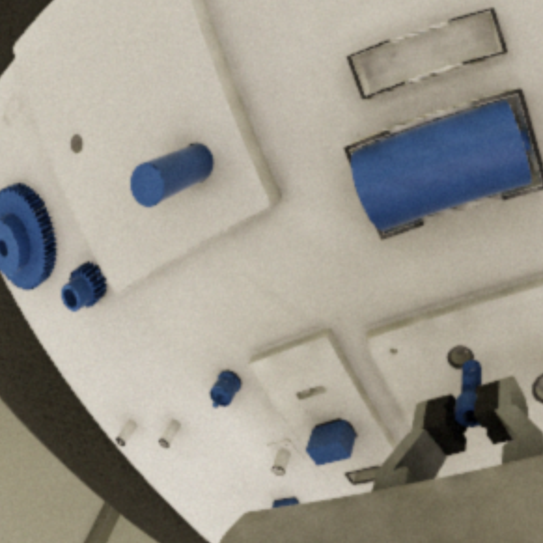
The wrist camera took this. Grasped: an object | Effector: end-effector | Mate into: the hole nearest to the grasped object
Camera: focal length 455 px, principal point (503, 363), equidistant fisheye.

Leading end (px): (471, 366)
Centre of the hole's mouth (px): (460, 357)
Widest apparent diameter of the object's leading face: 19 px
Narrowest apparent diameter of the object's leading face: 14 px
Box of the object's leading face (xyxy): [462, 359, 481, 373]
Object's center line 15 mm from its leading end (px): (471, 392)
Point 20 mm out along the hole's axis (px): (460, 383)
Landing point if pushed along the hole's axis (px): (470, 345)

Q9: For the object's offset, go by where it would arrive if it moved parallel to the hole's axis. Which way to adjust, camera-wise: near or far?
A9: Far.

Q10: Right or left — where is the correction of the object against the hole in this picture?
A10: Left

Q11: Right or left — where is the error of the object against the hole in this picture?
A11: Right

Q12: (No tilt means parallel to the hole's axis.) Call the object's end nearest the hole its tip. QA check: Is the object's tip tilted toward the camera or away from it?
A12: The tip is tilted 8° toward the camera.

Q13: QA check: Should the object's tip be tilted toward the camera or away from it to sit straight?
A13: The tip should be tilted 8° away from the camera.

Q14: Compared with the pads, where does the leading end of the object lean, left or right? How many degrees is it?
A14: 2° left
